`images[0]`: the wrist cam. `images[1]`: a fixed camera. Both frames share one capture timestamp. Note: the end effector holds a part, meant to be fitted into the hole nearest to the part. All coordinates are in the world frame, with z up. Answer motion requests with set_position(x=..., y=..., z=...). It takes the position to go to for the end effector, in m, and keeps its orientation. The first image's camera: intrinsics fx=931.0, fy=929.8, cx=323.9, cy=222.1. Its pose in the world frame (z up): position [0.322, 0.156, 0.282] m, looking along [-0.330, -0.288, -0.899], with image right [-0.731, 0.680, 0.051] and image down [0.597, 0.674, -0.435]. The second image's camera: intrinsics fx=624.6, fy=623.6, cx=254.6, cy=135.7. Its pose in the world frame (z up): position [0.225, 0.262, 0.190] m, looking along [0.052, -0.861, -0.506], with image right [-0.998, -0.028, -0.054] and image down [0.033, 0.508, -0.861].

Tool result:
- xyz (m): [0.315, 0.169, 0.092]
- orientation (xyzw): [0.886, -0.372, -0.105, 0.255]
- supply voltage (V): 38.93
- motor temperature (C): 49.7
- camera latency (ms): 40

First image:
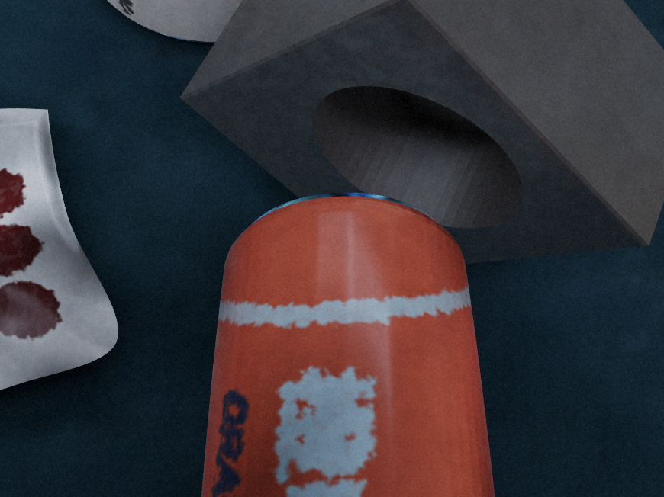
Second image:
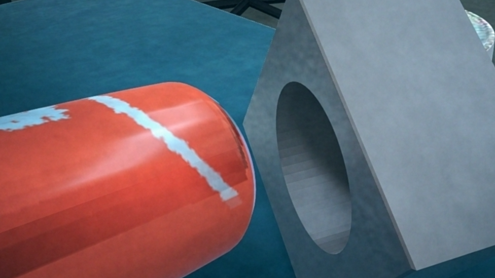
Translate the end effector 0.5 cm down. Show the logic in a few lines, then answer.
Now at [0.315, 0.169, 0.092]
Move by [0.000, 0.000, -0.005]
x: 0.315 + 0.000 = 0.315
y: 0.169 + 0.000 = 0.169
z: 0.092 - 0.005 = 0.087
=> set_position(x=0.315, y=0.169, z=0.087)
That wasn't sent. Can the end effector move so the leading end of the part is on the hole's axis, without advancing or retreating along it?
set_position(x=0.313, y=0.173, z=0.084)
